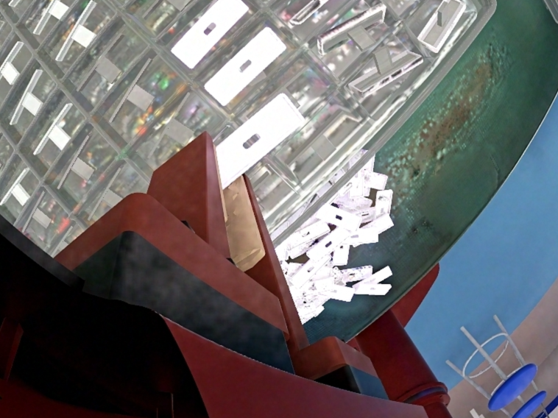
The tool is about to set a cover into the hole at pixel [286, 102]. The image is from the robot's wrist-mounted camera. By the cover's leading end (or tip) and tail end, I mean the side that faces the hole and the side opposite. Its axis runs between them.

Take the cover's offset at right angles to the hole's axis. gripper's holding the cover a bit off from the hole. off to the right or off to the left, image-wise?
to the left
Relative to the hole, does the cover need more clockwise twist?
No.
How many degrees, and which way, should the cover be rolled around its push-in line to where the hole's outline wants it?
5.2° counterclockwise.
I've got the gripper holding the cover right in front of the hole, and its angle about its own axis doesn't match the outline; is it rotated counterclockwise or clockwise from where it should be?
It's rotated 5.2° clockwise from where it should be.
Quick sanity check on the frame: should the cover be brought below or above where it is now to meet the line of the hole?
Above
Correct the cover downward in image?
No
